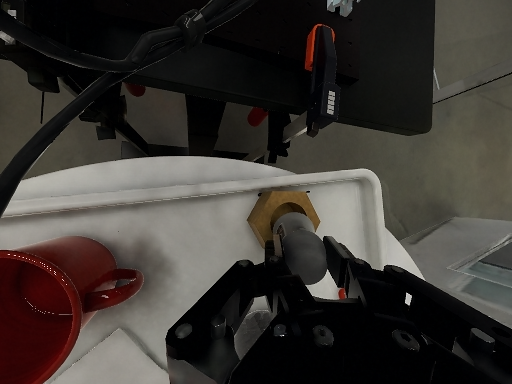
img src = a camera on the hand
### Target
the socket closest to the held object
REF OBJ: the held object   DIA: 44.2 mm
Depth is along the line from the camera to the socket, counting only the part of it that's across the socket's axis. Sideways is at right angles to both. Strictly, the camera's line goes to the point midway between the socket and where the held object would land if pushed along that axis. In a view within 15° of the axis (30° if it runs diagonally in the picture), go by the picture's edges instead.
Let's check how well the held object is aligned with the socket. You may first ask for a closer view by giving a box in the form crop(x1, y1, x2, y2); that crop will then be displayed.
crop(250, 160, 410, 320)
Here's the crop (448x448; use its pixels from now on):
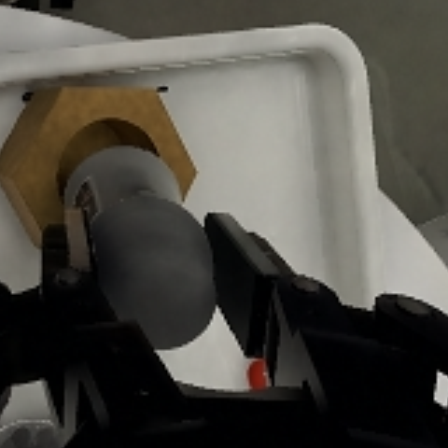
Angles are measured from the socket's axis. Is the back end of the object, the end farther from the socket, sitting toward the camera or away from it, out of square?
Toward the camera
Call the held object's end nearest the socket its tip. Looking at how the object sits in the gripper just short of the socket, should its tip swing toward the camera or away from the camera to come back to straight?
Its tip should swing 14.4° toward the camera.
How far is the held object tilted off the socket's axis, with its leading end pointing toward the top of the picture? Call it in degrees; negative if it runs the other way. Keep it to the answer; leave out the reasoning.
+16.7
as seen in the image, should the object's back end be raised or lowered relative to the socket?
it should be raised.
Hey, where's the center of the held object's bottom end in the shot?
(121, 201)
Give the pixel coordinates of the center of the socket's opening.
(111, 176)
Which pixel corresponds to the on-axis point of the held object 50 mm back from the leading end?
(147, 266)
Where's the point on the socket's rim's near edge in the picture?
(60, 158)
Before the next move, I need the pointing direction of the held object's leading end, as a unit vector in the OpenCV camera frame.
[0.04, -0.17, 0.98]
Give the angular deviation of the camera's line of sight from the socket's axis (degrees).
27.9 degrees
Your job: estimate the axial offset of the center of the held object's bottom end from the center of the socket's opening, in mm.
9.6 mm
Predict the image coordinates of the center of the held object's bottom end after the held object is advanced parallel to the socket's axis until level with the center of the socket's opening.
(109, 196)
